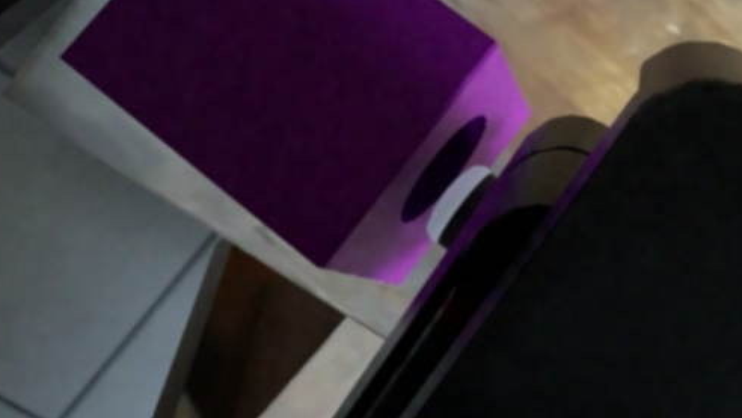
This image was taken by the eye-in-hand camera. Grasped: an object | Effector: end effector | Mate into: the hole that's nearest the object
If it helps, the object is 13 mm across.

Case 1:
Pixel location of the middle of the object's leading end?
(446, 193)
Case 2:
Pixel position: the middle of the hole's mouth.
(444, 169)
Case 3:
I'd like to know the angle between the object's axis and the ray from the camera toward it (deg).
81°
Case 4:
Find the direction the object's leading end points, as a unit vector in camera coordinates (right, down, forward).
[-0.80, -0.59, 0.13]
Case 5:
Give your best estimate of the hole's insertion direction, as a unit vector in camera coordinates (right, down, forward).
[-0.80, -0.57, 0.20]
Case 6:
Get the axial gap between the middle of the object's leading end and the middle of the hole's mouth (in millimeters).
1.3 mm
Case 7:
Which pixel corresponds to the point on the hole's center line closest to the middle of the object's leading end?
(451, 174)
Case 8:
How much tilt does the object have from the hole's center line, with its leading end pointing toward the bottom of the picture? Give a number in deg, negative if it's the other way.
0
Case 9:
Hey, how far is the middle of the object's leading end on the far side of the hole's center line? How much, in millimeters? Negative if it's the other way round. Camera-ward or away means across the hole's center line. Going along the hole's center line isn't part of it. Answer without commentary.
4.6
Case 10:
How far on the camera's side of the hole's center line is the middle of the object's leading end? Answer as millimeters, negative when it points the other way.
-4.6
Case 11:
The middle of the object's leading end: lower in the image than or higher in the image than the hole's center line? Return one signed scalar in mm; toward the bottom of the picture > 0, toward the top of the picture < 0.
2.6
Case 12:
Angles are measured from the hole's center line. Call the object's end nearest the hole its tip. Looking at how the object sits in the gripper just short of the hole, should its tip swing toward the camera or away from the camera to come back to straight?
Its tip should swing 4° away from the camera.
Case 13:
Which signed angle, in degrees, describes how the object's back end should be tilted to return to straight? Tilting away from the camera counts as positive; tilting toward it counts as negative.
-4°
